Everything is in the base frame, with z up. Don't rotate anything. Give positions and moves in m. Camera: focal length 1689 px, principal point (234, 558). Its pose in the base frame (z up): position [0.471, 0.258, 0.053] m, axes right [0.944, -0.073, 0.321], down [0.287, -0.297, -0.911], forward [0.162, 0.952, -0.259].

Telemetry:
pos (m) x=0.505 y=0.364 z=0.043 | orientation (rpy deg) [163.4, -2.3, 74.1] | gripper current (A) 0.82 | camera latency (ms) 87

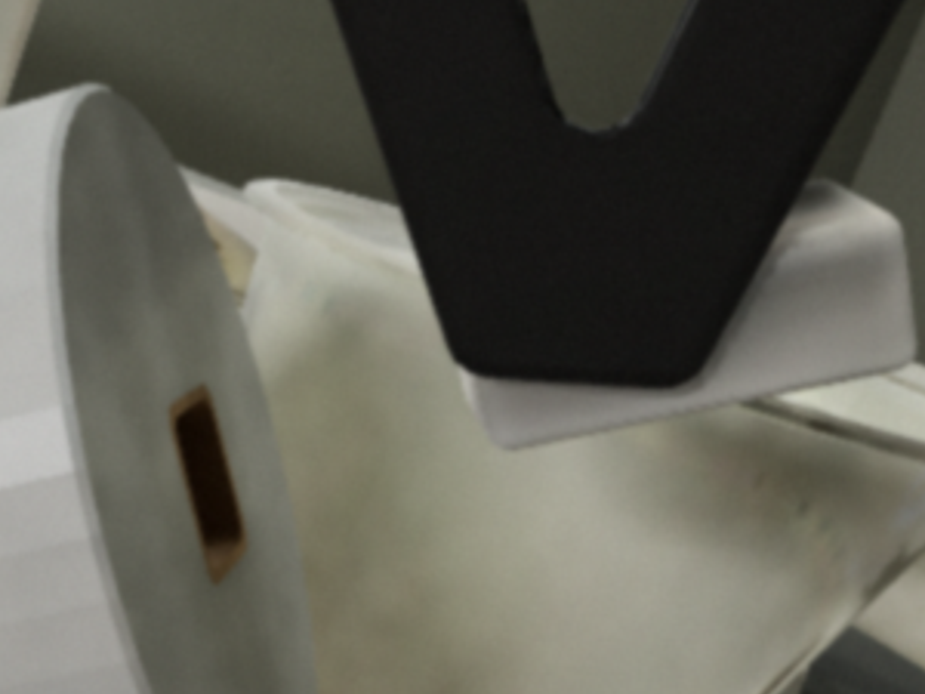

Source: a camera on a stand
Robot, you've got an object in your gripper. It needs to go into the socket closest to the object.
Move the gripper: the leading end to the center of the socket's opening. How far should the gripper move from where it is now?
x=-0.011 y=0.014 z=-0.015
